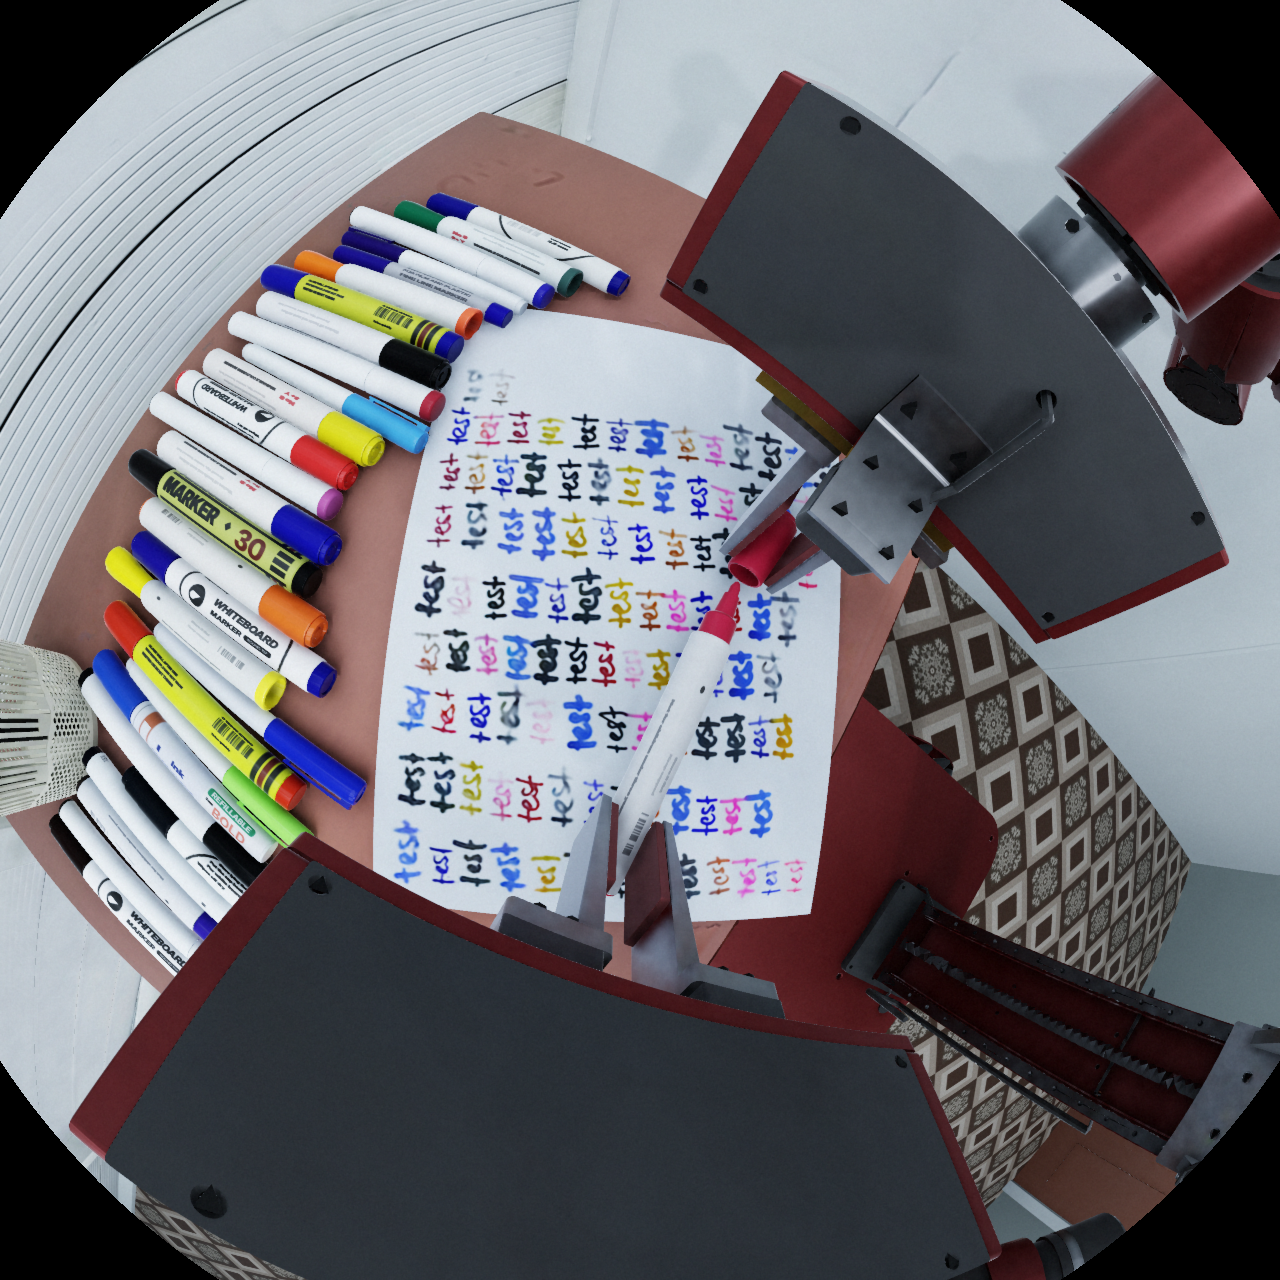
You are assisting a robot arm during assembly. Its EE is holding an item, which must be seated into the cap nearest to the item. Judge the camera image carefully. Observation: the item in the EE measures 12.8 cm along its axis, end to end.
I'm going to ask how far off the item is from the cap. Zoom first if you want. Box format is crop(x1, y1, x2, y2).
crop(670, 520, 810, 660)
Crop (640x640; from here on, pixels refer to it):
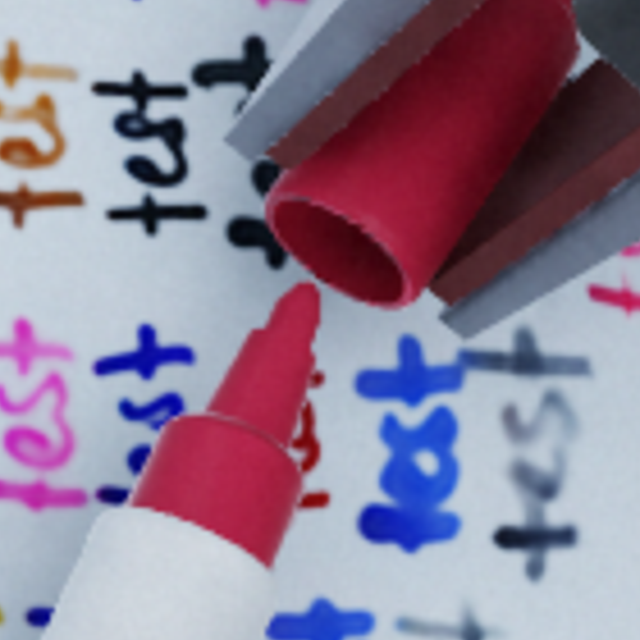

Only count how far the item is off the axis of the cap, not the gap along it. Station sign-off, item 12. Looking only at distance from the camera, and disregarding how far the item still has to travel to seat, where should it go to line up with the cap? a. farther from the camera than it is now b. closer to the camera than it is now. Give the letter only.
a

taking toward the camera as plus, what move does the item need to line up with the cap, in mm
-5 mm

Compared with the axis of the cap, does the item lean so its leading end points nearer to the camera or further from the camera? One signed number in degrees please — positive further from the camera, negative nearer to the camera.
1

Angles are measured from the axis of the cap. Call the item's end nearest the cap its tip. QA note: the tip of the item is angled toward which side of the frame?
Left

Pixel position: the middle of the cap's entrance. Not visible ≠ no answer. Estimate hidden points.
[338, 252]

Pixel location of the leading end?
[311, 280]

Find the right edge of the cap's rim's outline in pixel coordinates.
[402, 298]

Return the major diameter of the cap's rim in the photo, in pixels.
157

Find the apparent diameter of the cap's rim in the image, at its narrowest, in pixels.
62

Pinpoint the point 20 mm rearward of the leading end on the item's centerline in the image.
[223, 481]

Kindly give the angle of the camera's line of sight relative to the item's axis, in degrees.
67

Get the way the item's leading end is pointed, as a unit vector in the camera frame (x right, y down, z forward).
[0.43, -0.88, 0.22]

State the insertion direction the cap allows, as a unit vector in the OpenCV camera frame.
[0.59, -0.79, 0.19]

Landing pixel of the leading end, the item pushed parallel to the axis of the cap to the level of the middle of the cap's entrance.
[346, 231]
